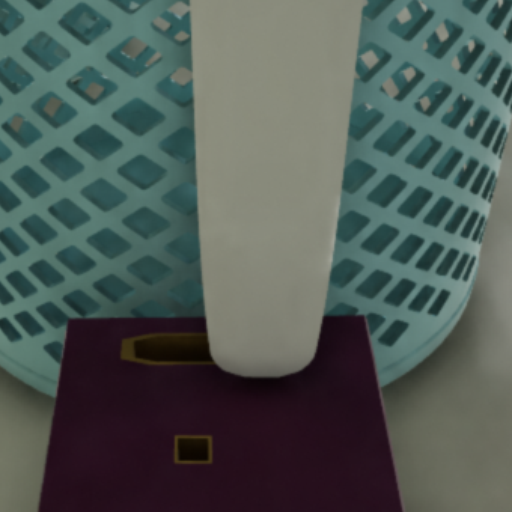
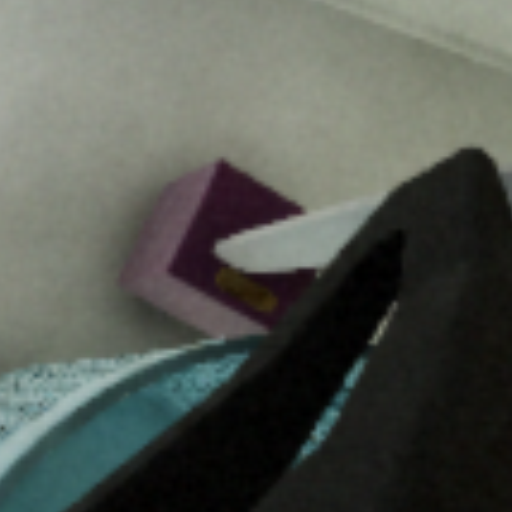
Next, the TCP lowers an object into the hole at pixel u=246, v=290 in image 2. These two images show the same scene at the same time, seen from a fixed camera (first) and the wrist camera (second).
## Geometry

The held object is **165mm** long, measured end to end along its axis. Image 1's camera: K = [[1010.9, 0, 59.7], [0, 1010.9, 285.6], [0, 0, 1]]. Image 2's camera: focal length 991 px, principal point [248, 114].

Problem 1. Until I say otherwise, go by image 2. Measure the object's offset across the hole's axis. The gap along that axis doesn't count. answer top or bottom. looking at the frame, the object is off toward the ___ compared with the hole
top

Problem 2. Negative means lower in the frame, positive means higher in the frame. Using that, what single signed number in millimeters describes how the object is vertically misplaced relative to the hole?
+6.7 mm

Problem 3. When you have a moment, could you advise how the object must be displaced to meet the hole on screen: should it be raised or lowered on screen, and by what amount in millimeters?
Lowered, 6.7 mm

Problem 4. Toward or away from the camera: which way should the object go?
Away from the camera

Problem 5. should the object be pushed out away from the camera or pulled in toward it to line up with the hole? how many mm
pushed out away from the camera, 2.7 mm
